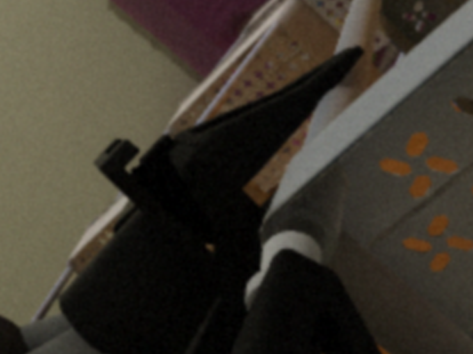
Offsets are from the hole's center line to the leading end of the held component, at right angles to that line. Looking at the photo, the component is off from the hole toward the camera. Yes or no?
Yes
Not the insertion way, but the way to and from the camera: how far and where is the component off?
9 mm too close to the camera
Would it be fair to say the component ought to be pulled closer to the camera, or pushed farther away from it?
pushed
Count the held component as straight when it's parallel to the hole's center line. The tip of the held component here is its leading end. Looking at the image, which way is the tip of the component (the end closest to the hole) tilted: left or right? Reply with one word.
left
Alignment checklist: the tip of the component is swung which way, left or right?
left
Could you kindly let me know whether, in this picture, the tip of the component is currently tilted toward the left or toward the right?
The tip is tilted toward the left.
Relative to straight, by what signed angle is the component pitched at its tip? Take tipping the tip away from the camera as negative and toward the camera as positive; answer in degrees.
+11°
